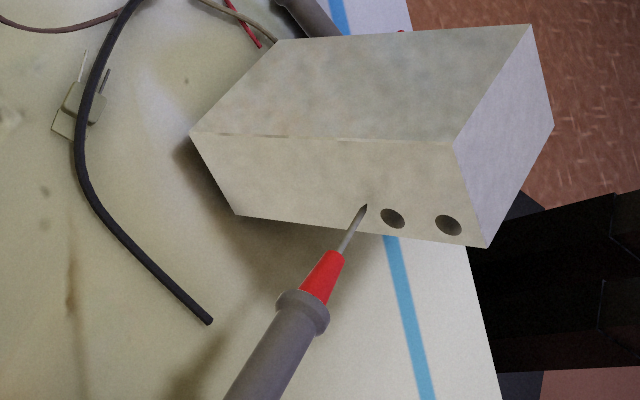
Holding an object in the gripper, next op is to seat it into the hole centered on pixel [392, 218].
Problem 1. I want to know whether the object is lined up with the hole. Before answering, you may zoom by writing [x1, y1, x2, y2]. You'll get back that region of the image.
[300, 130, 450, 280]
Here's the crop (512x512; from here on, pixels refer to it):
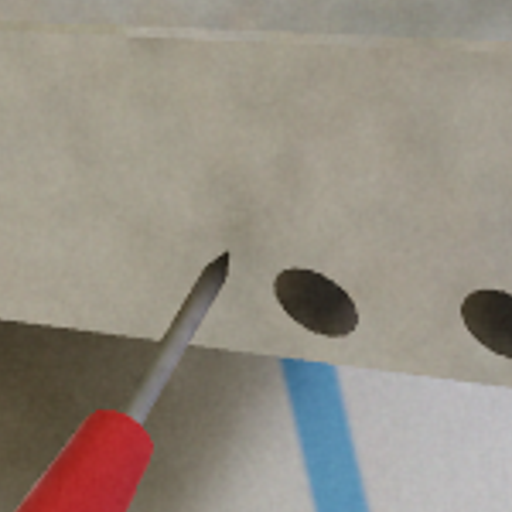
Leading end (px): [229, 249]
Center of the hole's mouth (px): [315, 302]
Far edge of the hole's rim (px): [299, 324]
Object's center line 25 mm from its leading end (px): [102, 462]
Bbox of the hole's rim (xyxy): [274, 268, 358, 337]
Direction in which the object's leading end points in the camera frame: [0.42, -0.63, 0.66]
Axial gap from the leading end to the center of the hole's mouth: 0.1 mm
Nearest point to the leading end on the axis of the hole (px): [315, 303]
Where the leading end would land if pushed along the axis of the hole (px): [230, 248]
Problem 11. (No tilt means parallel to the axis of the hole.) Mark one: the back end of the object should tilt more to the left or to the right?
left
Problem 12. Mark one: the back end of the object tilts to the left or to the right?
right
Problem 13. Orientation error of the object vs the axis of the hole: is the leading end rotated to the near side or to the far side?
Far side
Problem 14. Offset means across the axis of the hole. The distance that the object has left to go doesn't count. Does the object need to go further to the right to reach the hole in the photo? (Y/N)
Y
